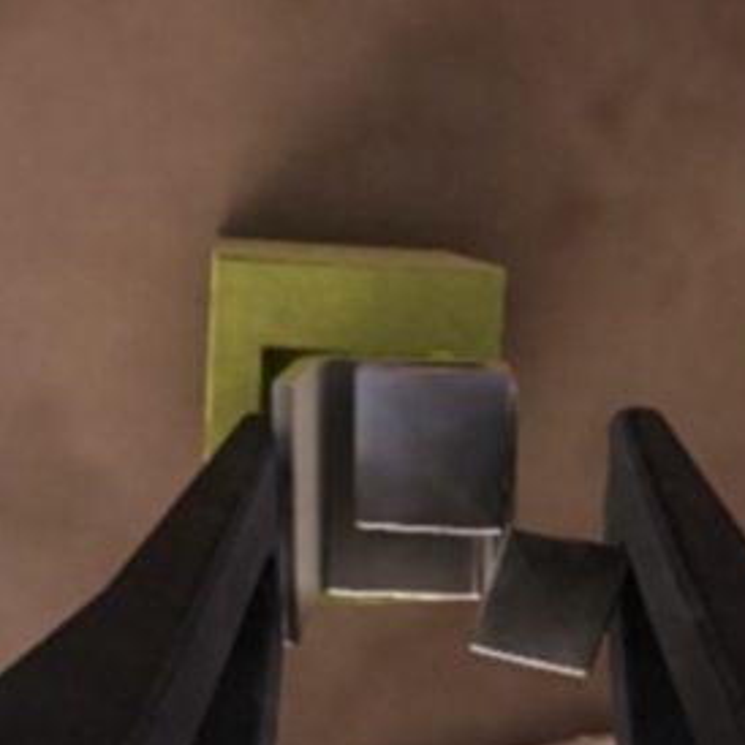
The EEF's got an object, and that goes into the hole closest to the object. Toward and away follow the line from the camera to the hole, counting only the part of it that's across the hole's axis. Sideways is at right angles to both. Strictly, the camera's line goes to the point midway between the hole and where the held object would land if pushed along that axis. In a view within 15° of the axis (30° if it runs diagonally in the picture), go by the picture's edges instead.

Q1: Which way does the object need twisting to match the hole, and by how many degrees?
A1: Clockwise, 3°

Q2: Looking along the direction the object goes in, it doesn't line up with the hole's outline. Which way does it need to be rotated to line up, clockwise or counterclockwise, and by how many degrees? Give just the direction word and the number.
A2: clockwise 3

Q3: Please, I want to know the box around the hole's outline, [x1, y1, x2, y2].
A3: [254, 345, 453, 563]

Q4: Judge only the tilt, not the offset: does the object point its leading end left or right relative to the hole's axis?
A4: Right

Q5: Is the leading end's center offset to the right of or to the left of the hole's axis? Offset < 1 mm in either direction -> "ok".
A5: Right

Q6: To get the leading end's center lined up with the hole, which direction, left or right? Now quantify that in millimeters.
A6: Left, 4.5 mm

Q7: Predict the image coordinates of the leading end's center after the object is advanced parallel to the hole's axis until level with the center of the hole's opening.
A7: (381, 446)

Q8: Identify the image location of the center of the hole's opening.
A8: (353, 461)

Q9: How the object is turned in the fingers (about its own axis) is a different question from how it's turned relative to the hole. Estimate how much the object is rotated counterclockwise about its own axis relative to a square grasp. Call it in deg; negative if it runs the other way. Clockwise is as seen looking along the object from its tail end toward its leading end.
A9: 0

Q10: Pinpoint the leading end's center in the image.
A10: (402, 478)

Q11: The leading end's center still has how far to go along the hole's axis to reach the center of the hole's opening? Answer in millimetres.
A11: 13.7 mm

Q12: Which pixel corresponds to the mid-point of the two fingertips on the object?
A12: (450, 444)

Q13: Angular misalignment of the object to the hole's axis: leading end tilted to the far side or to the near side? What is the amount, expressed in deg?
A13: Far side, 10°

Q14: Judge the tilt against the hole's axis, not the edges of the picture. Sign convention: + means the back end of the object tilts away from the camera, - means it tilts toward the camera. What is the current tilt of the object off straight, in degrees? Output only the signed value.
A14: -10

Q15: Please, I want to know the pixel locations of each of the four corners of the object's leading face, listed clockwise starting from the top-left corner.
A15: (307, 354), (500, 358), (495, 590), (309, 585)
